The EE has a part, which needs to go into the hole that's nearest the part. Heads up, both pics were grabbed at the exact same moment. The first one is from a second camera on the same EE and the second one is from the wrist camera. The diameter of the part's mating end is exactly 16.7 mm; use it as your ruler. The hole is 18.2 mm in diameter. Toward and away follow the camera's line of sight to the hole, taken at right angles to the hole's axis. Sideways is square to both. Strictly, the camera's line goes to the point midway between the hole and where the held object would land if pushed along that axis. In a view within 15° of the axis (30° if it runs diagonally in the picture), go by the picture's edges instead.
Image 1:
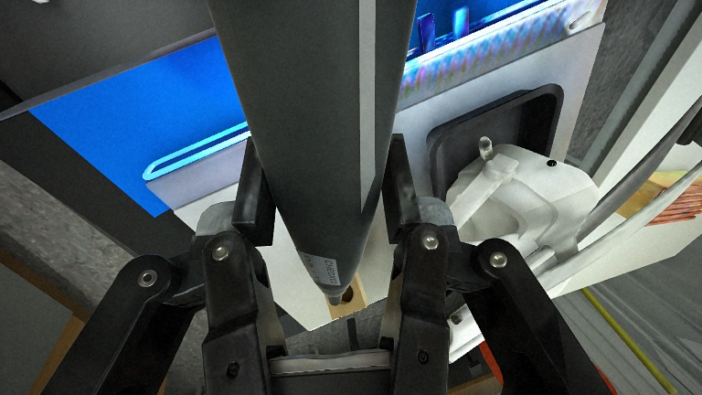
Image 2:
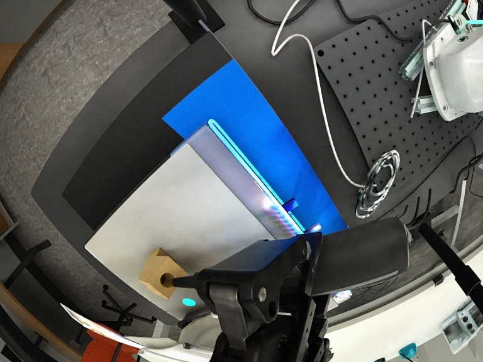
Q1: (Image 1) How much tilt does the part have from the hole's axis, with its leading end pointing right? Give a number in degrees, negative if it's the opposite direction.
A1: -7
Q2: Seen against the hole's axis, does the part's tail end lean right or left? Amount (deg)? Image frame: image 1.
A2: right, 7°
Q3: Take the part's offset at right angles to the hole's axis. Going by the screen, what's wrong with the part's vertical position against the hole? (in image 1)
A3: It's low
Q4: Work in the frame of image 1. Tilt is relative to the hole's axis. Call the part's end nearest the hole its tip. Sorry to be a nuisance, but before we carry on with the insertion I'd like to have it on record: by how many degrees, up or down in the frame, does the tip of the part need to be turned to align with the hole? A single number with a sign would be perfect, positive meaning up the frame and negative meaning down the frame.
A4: +24°
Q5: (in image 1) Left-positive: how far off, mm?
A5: 2 mm
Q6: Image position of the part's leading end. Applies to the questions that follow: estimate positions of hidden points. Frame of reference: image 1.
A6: (334, 299)
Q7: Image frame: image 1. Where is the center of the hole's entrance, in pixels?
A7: (343, 293)
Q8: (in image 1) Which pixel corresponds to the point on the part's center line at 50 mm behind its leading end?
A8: (333, 269)
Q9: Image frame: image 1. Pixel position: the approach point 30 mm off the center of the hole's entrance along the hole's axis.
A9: (337, 295)
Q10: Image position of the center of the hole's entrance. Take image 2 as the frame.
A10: (167, 280)
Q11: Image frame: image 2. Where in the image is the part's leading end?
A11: (175, 282)
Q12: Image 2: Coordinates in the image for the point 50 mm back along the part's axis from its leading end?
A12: (216, 280)
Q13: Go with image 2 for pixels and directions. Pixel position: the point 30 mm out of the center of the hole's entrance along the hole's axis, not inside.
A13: (179, 282)
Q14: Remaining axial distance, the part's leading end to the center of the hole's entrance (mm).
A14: Unclear at this size: probably 6 to 32 mm. A closer look would help.
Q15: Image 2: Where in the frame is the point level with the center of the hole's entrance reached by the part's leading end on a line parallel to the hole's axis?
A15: (164, 280)
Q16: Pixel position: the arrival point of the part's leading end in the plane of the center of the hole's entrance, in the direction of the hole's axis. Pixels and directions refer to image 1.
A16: (340, 297)
